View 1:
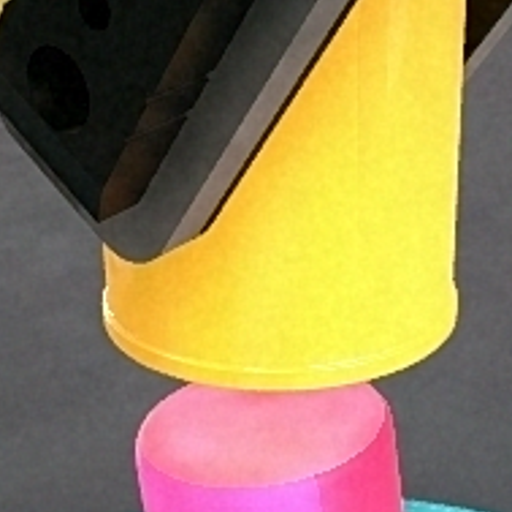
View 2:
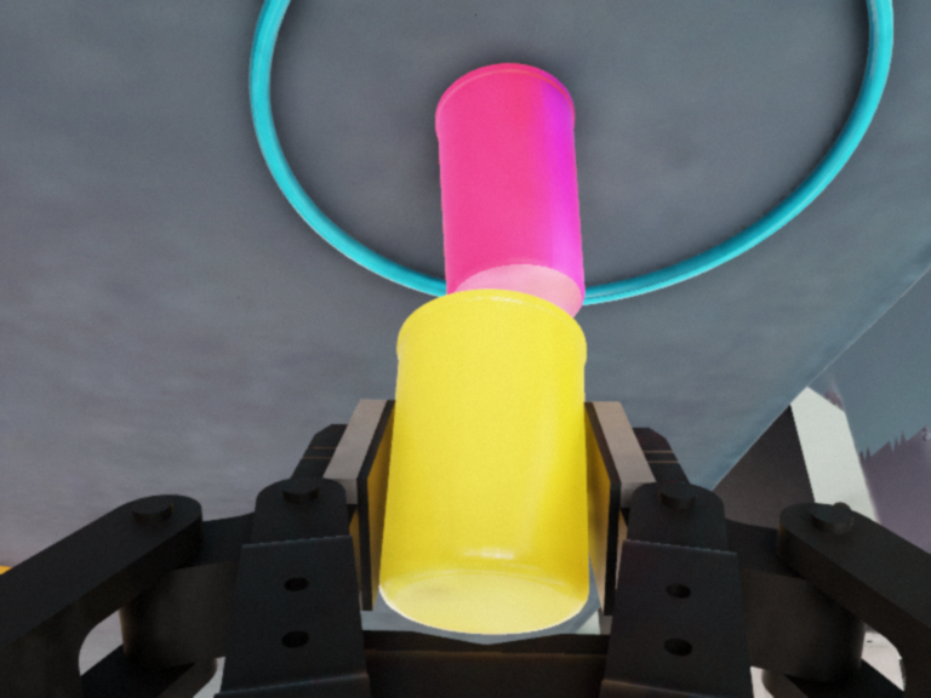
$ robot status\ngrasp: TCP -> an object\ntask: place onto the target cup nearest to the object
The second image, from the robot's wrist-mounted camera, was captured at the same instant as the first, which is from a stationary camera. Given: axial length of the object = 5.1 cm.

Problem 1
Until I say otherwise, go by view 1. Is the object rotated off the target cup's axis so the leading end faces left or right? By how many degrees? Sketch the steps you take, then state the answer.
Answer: Leading end at (280, 309)
10 mm back along its center line: (278, 217)
If it were straight, that would be at (268, 217)
The difference has a component of 10.0 px right
At about 9.83 px/mm, that's 10.0 / 9.83 = 1.0 mm
Its back end leans asin(1.0 / 10) = 6° that way, so its leading end points left
Answer: 6° left
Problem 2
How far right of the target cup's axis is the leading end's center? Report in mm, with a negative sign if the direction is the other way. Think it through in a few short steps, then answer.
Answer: Leading end at (280, 309), target cup at (260, 415)
Gap along the axis ≈ 10.0 mm
Pushed straight on, it lands at (291, 393)
Its miss has a component of 33.4 px right
Scale that way ≈ 9.12 px/mm
Offset = 33.4 / 9.12 = 3.7 mm
Answer: 3.7
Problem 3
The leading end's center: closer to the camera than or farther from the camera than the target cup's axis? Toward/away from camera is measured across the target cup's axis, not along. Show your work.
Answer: View 1: leading end at (280, 309), target cup at (260, 415)
View 2: leading end at (491, 349), target cup at (516, 306)
Let g be the gap along the axis, d the offset away from view 1's camera, and s the offset to the right in view 1
s ≈ 3.7 mm
In view 1 it looks 10.7 mm out along the axis: 0.88 g + 0.48 d - 0.01 s = 10.7
In view 2 it looks -5.5 mm across the axis (right is positive): -0.8 d - 0.6 s = -5.5
Solving: g = 10.0 mm, d = 4.1 mm
Answer: farther
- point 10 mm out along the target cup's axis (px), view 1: (248, 330)
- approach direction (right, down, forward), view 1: [0.11, 0.79, 0.60]
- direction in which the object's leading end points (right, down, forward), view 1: [0.01, 0.80, 0.60]
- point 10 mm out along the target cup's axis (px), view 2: (519, 348)
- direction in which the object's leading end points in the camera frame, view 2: [0.05, -0.81, 0.59]
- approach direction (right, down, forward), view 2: [-0.02, -0.85, 0.52]
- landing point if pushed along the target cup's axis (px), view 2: (489, 307)
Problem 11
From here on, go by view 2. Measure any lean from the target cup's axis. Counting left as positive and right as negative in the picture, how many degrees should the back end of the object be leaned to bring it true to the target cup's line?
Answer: -3°
